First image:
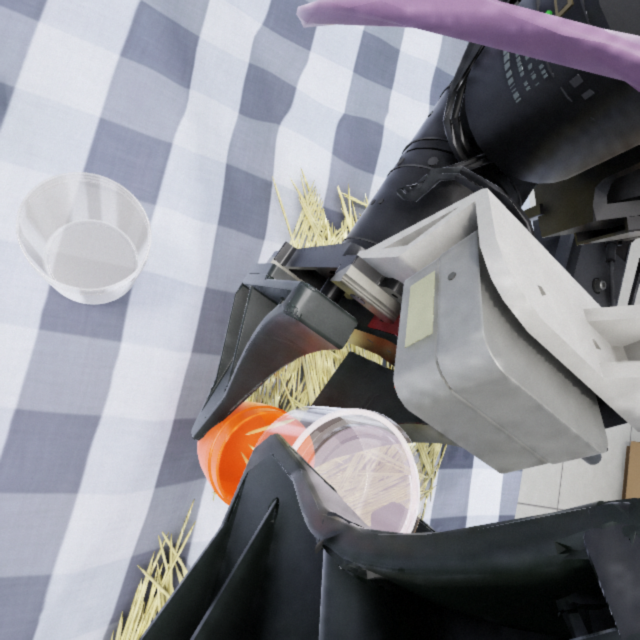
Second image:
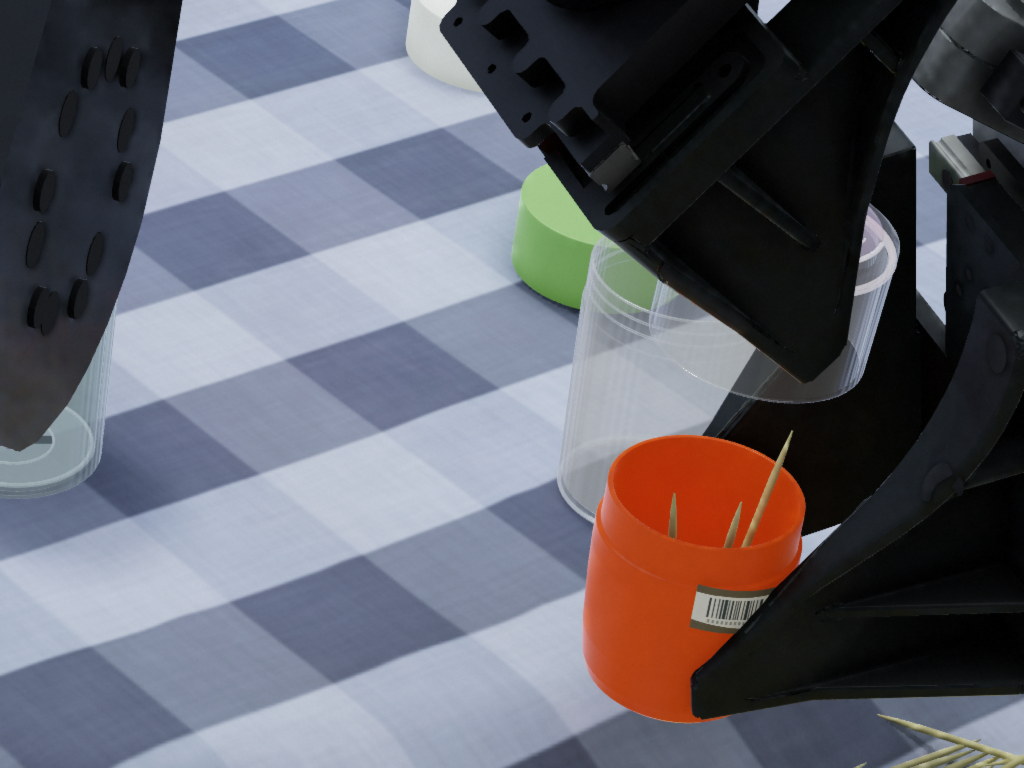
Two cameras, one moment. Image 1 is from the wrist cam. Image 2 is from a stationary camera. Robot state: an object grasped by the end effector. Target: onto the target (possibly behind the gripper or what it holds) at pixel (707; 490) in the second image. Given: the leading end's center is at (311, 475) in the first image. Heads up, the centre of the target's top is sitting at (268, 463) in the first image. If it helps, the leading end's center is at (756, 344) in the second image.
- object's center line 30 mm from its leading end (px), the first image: (357, 494)
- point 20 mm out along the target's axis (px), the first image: (285, 475)
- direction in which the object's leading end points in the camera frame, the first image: [-0.47, 0.13, 0.88]
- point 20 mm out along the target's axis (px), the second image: (721, 416)
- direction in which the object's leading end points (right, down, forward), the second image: [-0.20, 0.84, 0.51]
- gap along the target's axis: 0.038 m
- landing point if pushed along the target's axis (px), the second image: (727, 487)
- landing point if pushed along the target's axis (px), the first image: (273, 452)
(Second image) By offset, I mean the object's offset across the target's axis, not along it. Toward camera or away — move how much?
3 mm toward the camera.
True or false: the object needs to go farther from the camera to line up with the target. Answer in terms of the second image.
False
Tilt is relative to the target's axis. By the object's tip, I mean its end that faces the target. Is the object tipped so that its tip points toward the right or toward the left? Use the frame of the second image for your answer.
Its tip points toward the left.
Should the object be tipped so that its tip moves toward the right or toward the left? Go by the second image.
Its tip should move toward the right.
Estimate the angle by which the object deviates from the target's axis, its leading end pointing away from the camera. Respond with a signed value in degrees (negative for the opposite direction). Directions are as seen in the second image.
-2.4
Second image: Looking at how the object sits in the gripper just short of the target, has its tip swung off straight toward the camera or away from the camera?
Its tip has swung 2.4° toward the camera.
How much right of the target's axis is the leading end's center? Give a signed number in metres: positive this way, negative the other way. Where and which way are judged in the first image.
0.002
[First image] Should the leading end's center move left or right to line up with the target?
left
